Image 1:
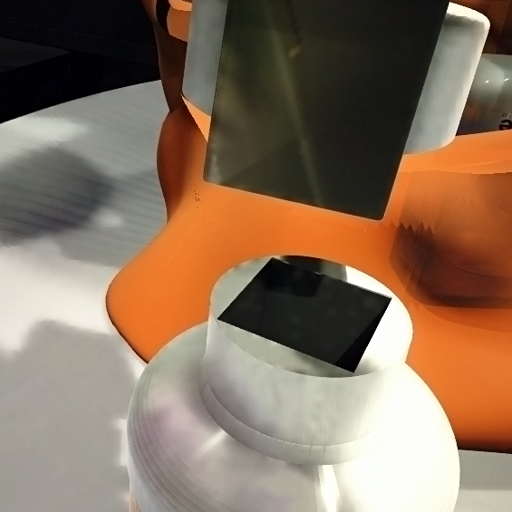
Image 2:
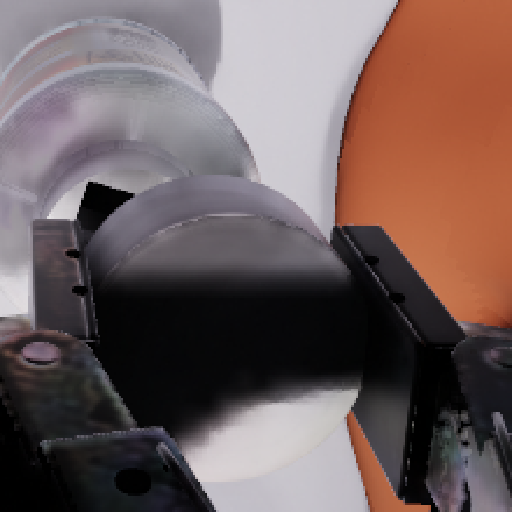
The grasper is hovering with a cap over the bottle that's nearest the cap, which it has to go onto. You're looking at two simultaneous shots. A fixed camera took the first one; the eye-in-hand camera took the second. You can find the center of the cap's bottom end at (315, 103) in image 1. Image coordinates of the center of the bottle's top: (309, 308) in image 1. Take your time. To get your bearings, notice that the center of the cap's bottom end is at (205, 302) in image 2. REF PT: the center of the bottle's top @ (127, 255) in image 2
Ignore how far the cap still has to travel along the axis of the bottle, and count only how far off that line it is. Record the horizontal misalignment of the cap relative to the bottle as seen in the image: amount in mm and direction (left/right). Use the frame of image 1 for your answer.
4.1 mm left

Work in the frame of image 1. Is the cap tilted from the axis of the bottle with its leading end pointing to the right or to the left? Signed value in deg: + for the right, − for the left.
-3

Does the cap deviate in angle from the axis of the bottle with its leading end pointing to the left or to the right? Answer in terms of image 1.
left

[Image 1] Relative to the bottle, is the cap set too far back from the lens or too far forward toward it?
Too far back from the lens, 8.9 mm.

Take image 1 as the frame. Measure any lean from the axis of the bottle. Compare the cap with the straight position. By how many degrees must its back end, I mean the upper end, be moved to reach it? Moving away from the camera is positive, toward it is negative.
-3°

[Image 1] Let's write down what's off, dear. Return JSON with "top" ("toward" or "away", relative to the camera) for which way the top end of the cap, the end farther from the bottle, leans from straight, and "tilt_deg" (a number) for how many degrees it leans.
{"top": "away", "tilt_deg": 3}
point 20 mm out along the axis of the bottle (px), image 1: (330, 192)
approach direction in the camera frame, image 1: [-0.05, 0.88, 0.48]
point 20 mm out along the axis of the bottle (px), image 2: (137, 301)
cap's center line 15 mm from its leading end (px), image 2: (226, 352)
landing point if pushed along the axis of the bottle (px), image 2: (180, 233)
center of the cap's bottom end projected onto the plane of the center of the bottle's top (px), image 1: (288, 273)

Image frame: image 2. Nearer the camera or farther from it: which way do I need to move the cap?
Farther from it.

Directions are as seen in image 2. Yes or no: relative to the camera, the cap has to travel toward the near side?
No
